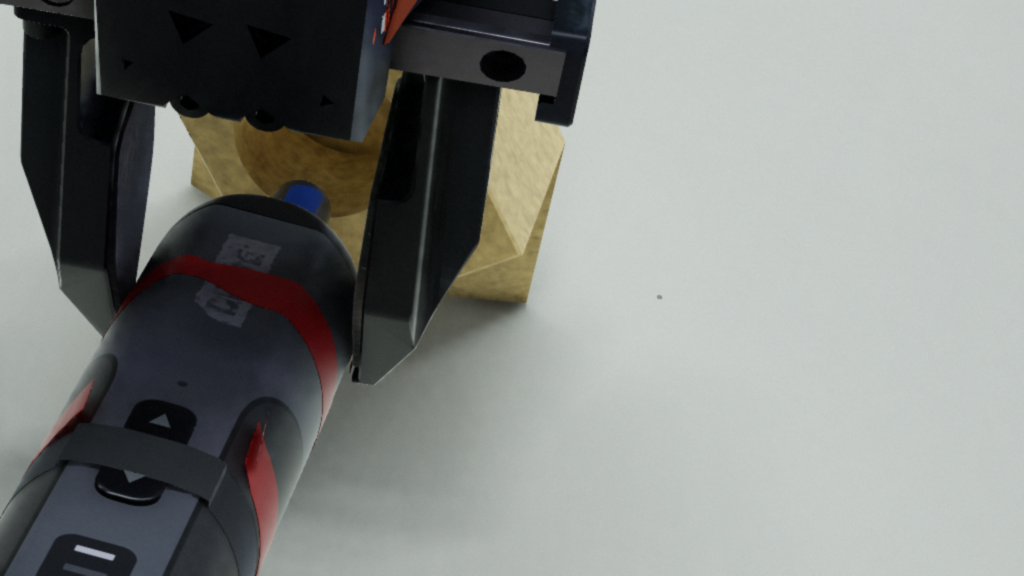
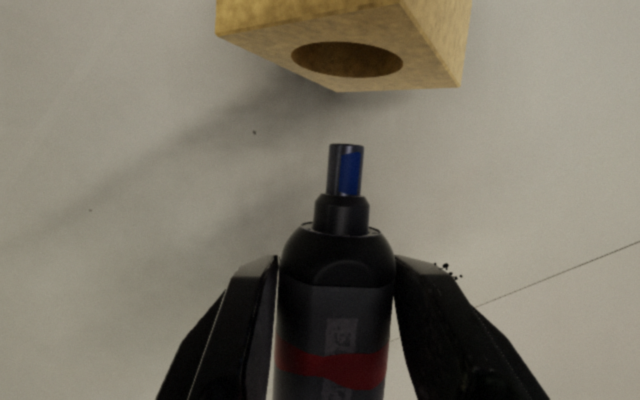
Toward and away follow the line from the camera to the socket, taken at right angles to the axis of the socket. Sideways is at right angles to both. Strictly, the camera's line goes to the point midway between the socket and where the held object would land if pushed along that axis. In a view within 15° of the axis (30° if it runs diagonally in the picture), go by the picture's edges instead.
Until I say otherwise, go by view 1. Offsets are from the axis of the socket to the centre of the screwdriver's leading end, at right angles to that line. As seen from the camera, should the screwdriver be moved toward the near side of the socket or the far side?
near
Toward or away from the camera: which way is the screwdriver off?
Away from the camera
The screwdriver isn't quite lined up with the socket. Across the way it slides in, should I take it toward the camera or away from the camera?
toward
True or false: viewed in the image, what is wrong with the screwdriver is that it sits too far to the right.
True
